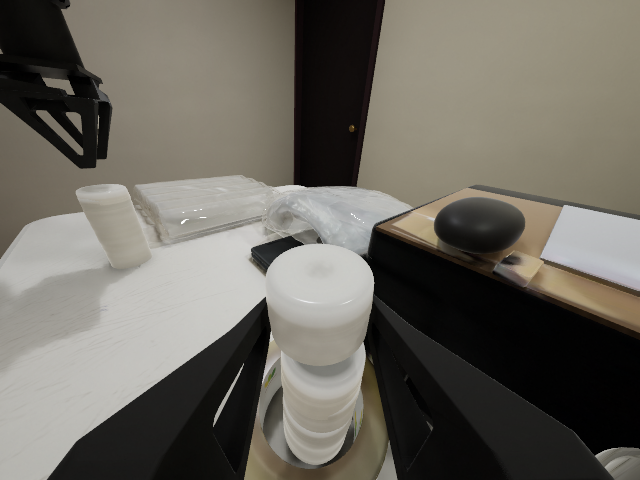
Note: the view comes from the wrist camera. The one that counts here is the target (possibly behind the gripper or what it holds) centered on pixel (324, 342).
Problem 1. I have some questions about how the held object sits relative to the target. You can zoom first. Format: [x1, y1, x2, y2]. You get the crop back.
[220, 250, 400, 430]
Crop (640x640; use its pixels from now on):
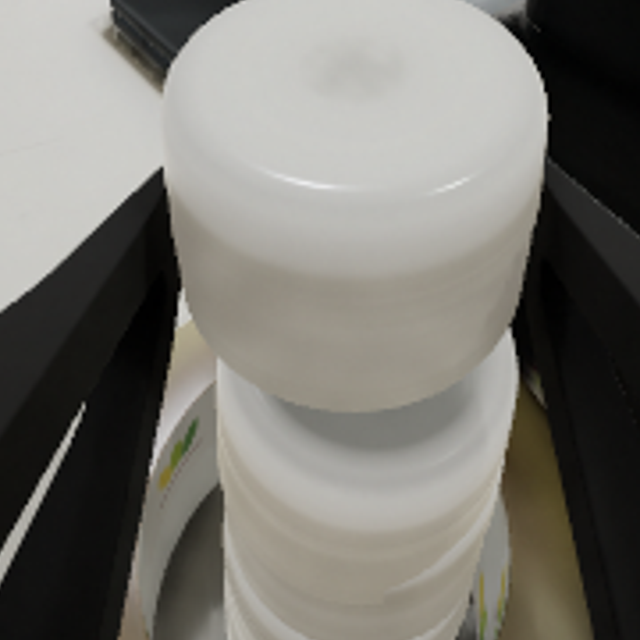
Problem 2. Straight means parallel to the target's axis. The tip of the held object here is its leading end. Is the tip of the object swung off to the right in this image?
Yes.
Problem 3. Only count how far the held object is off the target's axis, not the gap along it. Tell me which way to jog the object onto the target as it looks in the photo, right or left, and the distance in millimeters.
Right, 4.6 millimeters
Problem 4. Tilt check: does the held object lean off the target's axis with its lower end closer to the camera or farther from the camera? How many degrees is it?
1° farther
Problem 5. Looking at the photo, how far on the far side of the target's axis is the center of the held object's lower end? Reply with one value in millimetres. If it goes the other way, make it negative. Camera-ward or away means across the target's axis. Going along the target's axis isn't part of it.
-0.6
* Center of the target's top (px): [370, 328]
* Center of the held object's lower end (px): [352, 238]
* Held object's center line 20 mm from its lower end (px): [353, 145]
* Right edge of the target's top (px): [514, 348]
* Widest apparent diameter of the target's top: 290 px
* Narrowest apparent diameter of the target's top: 262 px
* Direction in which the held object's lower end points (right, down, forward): [-0.01, 0.87, 0.49]
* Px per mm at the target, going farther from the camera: 5.2
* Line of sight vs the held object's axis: 40°
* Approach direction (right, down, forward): [-0.07, 0.88, 0.47]
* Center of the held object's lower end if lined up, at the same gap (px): [381, 239]
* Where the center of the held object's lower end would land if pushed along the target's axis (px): [343, 328]
